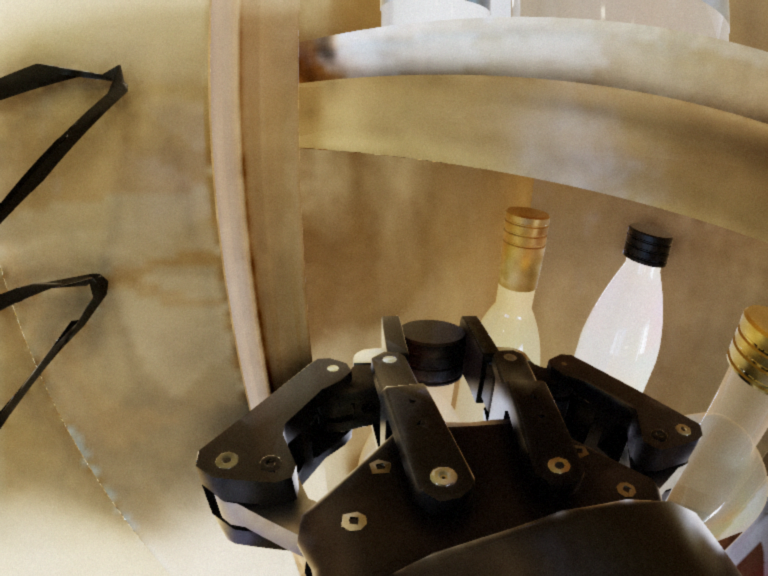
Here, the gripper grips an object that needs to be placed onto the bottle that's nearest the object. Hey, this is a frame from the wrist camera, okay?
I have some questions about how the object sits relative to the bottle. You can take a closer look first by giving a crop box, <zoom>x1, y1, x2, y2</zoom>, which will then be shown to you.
<zoom>390, 320, 500, 430</zoom>
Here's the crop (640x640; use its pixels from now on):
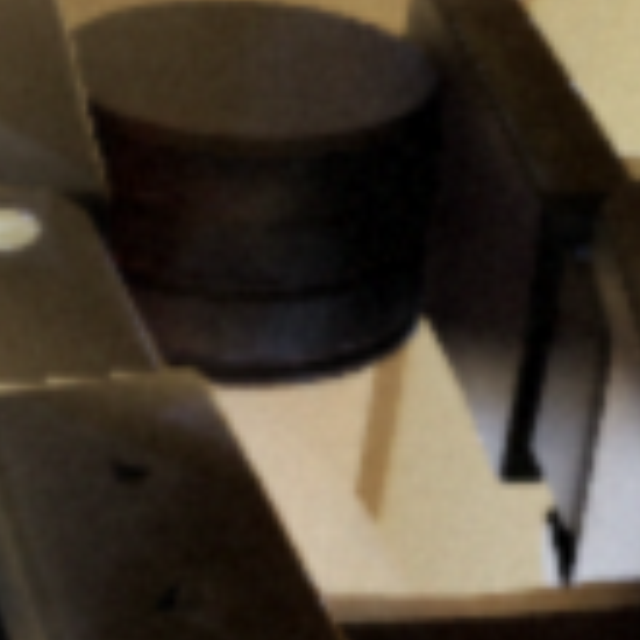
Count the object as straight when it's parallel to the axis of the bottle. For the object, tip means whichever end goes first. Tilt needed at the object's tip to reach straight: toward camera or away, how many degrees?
Away, 10°
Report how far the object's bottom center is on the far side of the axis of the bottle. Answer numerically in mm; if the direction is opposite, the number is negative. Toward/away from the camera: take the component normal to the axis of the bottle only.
-4.2
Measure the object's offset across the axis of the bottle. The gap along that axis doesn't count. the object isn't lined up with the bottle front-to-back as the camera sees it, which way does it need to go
back, away from the camera
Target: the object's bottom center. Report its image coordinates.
(228, 295)
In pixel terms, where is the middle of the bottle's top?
(218, 338)
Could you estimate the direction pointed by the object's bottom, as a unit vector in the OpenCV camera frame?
[-0.02, 0.97, 0.26]
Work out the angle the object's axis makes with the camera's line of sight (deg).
63°
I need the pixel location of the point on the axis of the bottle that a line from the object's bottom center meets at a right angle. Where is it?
(226, 262)
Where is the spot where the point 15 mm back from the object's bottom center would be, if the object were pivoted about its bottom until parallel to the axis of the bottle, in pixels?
(245, 129)
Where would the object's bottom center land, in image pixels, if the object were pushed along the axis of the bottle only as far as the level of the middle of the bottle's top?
(220, 371)
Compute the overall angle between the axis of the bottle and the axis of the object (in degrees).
10°
